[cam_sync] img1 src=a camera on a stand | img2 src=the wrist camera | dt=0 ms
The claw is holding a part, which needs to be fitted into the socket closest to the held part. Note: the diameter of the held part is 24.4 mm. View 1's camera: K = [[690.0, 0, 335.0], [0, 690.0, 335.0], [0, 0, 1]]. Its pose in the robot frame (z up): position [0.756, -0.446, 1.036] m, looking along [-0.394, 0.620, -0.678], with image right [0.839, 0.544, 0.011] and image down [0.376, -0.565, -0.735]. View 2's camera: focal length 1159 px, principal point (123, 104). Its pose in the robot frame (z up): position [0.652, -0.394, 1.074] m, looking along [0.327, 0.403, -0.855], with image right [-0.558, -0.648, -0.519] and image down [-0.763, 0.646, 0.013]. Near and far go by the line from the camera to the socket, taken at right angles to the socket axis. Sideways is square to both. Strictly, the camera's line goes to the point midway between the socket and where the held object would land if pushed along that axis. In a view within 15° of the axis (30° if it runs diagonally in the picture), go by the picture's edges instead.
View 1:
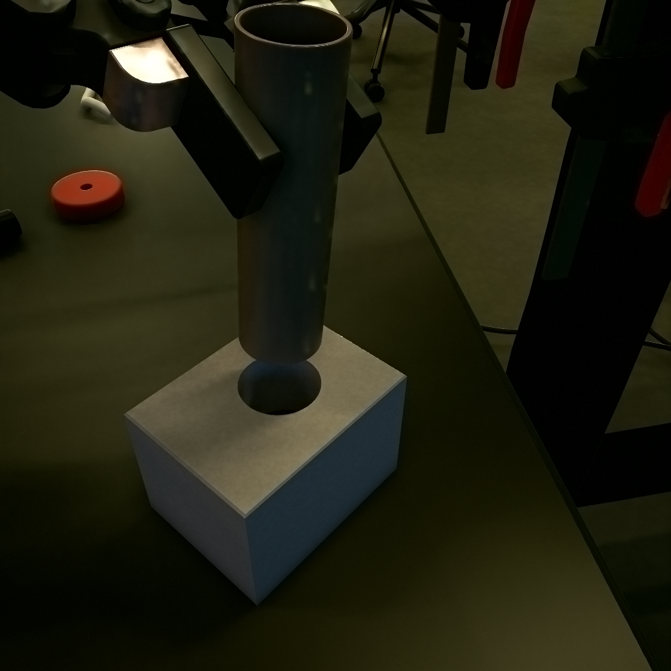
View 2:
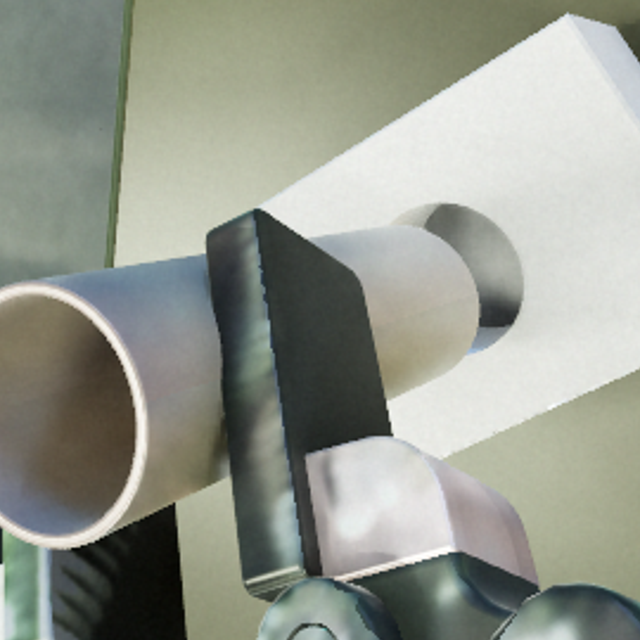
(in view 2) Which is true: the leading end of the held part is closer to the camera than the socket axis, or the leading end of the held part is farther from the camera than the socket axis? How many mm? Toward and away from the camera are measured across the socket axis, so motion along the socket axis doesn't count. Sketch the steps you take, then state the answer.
View 2: leading end at (401, 303), socket at (444, 279)
View 1: leading end at (280, 336), socket at (279, 383)
Let g be the gap along the axis, d the offset away from view 2's camera, and s the offset downward in view 2
s ≈ 0.4 mm
In view 2 it looks 7.5 mm out along the axis: 0.31 g + 0.95 d = 7.5
In view 1 it looks 13.8 mm out along the axis: 0.69 g + 0.48 d + 0.55 s = 13.8
Solving: g = 18.4 mm, d = 1.9 mm
Answer: farther, 1.9 mm

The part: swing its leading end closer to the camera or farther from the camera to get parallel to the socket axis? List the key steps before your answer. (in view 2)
If it were straight, the part would be seen about 20° from end-on
It's seen about 23° from end-on
Its tail end leans 23 - 20 = 3° farther from the camera, so its leading end points closer to the camera
Answer: farther
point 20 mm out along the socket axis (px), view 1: (276, 335)
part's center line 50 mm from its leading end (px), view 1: (286, 188)
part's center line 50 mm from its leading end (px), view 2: (244, 351)
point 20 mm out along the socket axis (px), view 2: (407, 297)
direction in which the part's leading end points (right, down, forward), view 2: [0.58, 0.03, 0.82]
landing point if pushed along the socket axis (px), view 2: (436, 285)
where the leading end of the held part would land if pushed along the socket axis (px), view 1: (283, 379)

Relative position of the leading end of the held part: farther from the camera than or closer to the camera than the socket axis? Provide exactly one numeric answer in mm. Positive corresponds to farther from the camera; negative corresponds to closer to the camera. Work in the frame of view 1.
1.5

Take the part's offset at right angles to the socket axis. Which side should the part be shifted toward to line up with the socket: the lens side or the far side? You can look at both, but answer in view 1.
the lens side
